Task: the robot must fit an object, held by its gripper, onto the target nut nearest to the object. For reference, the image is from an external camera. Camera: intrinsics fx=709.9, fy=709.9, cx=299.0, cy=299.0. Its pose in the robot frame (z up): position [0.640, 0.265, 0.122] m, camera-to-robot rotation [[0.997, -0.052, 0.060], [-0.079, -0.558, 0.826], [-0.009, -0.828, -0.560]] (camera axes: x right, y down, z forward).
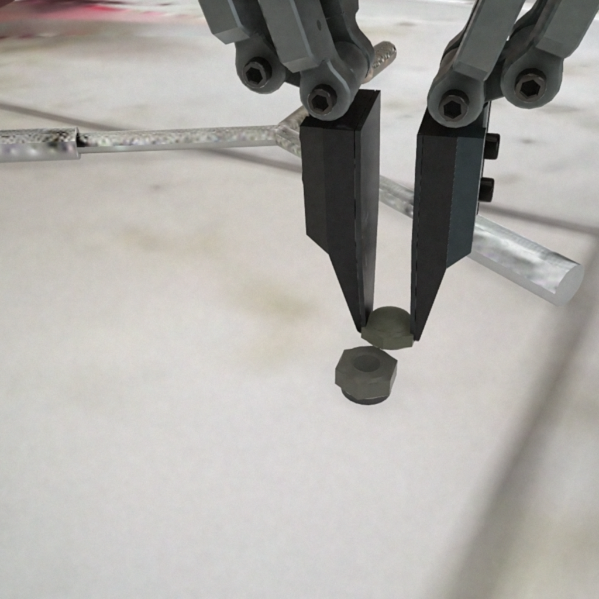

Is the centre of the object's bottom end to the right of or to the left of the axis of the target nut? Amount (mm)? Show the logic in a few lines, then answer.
Lower end at (389, 337), target nut at (367, 361)
Gap along the axis ≈ 3.0 mm
Pushed straight on, it lands at (388, 347)
Its miss has a component of 20.5 px right
Scale that way ≈ 3.99 px/mm
Offset = 20.5 / 3.99 = 5.1 mm
Answer: 5.1 mm right
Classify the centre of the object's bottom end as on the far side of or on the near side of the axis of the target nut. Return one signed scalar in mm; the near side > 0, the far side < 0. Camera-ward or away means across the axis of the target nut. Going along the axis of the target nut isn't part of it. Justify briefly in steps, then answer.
Lower end at (389, 337), target nut at (367, 361)
Gap along the axis ≈ 3.0 mm
Pushed straight on, it lands at (388, 347)
Its miss has a component of 15.9 px to the far side
Scale that way ≈ 2.46 px/mm
Offset = 15.9 / 2.46 = 6.5 mm
Answer: -6.5
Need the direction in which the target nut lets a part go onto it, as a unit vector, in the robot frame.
[0.00, 0.00, -1.00]
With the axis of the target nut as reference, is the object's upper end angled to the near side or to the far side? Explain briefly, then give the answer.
If it were straight, the object would be seen about 53° from end-on
It's seen about 60° from end-on
Its upper end leans 60 - 53 = 7° to the far side, so its lower end points to the near side
Answer: Far side
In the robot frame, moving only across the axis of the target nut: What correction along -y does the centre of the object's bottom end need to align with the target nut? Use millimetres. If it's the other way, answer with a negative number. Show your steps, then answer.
Move right ≈ -5.1 mm, along [0.98, -0.21, 0.00]
Move to the far side ≈ -6.5 mm, along [0.21, 0.98, 0.00]
y: -5.1 × -0.21 + -6.5 × 0.98 = -5.3 mm
Answer: 5.3
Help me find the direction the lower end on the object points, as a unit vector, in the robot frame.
[-0.03, -0.12, -0.99]
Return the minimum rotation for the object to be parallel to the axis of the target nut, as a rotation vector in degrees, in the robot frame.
[7, -2, 0]
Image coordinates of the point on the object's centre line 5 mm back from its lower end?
(390, 320)
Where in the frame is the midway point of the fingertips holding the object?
(390, 335)
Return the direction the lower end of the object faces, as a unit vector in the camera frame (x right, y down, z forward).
[-0.01, 0.89, 0.45]
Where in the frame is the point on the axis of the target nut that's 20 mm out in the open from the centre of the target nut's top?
(370, 294)
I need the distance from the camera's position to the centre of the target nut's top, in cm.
17.8 cm
